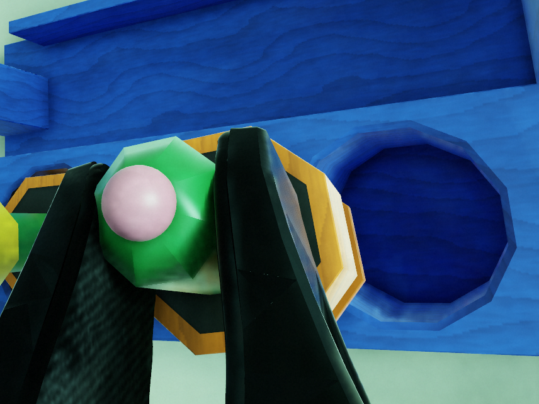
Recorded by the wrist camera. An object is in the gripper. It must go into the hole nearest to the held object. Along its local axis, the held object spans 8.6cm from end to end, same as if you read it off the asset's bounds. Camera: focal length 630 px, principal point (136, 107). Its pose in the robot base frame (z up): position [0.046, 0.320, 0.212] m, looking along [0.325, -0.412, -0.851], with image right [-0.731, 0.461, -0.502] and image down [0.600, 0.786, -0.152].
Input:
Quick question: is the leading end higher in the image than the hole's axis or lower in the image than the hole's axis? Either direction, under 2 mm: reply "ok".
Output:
Lower
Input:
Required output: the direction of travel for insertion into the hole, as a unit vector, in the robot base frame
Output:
[0.00, 0.00, -1.00]
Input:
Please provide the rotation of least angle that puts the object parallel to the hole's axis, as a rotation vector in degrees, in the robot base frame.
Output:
[-3, 9, 0]
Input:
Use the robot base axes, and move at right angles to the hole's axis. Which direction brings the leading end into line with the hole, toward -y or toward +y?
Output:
+y
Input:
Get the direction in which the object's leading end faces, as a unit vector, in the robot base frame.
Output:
[0.16, 0.06, -0.99]
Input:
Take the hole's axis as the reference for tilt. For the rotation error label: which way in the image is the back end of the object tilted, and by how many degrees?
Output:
Right, 6°
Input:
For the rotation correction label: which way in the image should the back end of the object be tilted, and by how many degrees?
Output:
Left, 6°
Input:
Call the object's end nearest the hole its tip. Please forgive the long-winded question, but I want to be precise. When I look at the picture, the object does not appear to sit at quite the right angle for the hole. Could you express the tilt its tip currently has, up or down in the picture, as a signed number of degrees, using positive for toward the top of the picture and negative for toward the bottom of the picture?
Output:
-8°
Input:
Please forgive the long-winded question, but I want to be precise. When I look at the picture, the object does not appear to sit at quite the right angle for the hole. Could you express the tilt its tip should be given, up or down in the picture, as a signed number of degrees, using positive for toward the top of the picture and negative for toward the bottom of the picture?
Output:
+8°
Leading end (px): (273, 255)
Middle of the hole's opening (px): (394, 223)
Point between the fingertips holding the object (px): (180, 186)
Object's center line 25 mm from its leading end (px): (246, 245)
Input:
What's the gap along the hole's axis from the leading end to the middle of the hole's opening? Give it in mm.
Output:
Hard to tell from nearly end-on: roughly 0 to 16 mm. A side view would help.
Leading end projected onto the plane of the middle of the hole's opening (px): (279, 254)
